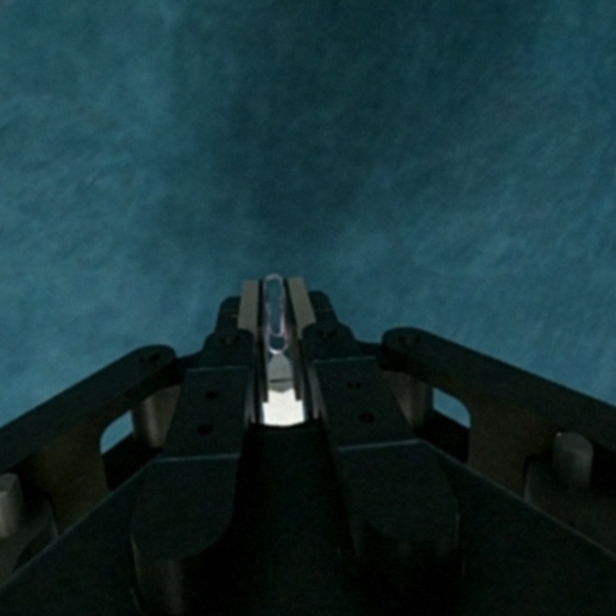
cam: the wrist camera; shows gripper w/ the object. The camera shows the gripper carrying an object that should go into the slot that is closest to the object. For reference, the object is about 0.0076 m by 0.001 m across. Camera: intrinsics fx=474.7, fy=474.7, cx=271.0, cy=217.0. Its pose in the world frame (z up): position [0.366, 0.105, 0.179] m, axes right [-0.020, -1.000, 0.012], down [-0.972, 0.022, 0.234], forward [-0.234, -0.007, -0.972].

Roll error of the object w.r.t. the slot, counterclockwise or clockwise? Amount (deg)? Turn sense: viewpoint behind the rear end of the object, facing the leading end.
Hard to tell from this view: somewhere between 21° clockwise and 8° counterclockwise. I'd look again from closer, or from another side.

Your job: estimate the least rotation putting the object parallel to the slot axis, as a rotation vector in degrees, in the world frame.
[0, 0, 1]

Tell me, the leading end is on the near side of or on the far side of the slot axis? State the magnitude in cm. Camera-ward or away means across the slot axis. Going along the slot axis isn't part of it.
Near side, 0.7 cm

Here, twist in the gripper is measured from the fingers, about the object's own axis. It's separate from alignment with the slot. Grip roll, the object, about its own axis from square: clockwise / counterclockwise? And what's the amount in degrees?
Unclear from this view: somewhere between 33° clockwise and 4° clockwise. I'd look again from closer, or from another side.
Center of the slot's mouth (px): (280, 380)
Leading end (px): (277, 353)
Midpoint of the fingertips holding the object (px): (275, 315)
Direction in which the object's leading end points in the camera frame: [0.06, 0.97, 0.24]
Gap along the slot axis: 1.5 cm
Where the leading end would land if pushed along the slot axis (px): (280, 391)
